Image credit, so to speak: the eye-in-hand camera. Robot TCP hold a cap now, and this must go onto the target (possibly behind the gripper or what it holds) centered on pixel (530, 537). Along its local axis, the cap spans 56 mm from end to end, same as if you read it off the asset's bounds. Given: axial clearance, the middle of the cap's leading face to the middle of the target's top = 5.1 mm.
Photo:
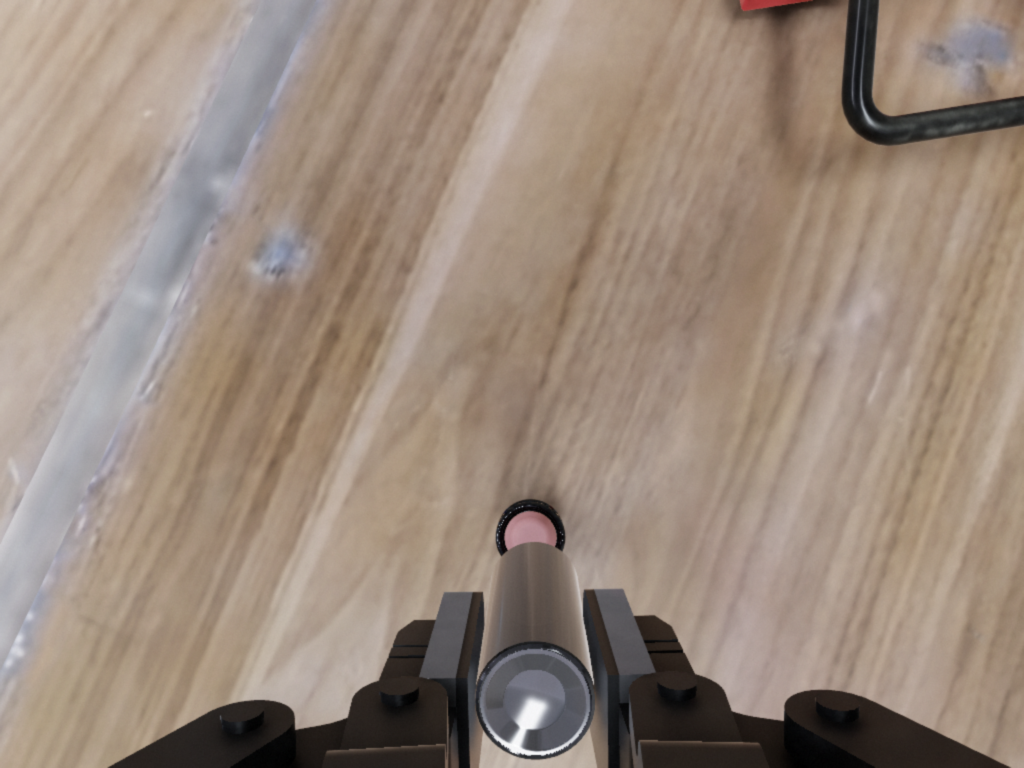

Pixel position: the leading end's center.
(534, 584)

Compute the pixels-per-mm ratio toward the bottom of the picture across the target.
4.6

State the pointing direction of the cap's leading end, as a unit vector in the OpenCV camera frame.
[0.02, -0.08, 1.00]

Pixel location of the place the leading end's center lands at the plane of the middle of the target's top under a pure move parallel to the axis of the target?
(534, 582)

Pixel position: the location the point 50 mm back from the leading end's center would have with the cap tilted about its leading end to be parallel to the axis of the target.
(535, 610)

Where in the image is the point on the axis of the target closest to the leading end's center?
(530, 538)

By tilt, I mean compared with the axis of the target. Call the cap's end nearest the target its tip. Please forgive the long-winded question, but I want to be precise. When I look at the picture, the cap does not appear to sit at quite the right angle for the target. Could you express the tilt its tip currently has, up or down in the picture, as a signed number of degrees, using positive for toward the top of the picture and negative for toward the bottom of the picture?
+13°

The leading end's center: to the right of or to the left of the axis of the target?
Right

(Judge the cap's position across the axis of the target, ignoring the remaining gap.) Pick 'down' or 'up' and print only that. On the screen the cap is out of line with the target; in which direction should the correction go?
up

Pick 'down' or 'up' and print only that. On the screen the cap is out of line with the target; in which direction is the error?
down

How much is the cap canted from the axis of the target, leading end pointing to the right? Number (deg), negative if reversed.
0

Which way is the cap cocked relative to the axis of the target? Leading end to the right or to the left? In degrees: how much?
0°
